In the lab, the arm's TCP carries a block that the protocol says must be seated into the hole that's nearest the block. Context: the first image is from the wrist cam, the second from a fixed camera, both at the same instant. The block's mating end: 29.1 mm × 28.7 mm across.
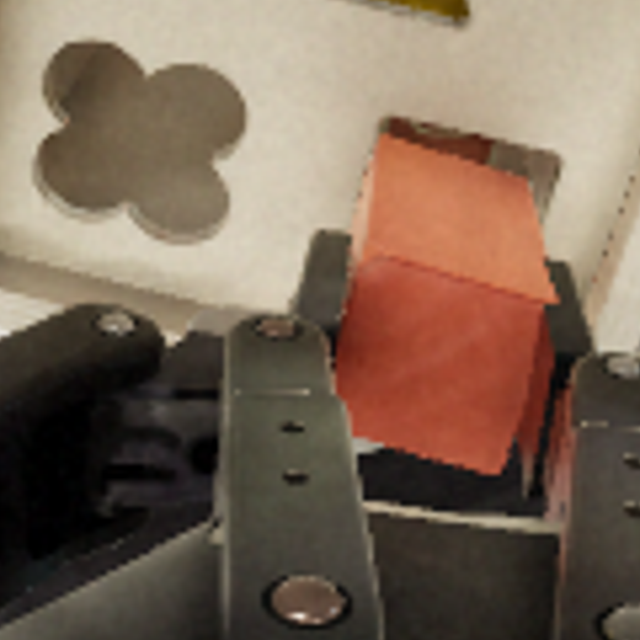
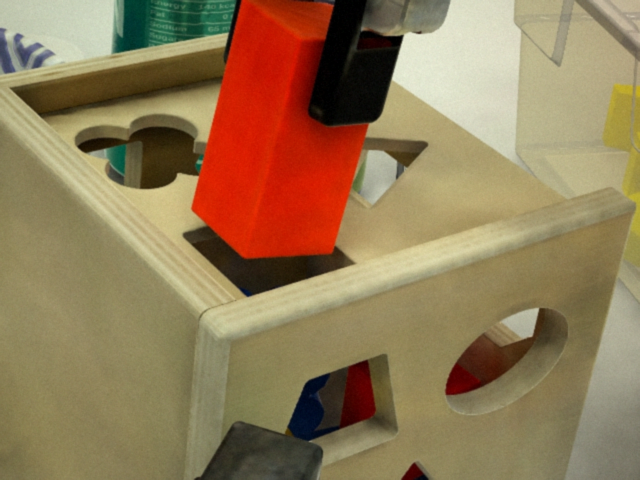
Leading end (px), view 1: [431, 226]
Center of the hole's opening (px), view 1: [450, 214]
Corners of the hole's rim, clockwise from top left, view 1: [381, 112], [566, 155], [513, 307], [339, 270]
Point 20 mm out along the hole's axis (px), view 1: [450, 273]
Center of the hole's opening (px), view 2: [269, 250]
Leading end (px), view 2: [260, 232]
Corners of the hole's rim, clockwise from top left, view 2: [179, 234], [286, 205], [360, 267], [251, 300]
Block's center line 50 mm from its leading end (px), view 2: [307, 57]
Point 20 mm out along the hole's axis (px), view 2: [277, 185]
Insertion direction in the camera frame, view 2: [-0.11, 0.84, 0.53]
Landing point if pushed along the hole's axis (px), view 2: [259, 245]
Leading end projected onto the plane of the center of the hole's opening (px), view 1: [431, 215]
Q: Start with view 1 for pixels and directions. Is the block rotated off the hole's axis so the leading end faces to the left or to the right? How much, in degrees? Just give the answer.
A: Left, 1°
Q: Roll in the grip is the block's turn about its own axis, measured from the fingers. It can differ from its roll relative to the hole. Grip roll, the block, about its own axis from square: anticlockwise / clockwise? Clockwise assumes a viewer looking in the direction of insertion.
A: Clockwise
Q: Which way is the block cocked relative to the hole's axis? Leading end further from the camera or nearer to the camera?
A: Further
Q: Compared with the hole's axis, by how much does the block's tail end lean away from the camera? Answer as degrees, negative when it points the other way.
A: -11
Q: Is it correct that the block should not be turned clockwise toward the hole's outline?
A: Yes
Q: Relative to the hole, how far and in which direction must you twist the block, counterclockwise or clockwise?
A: Twist it 3° counterclockwise.
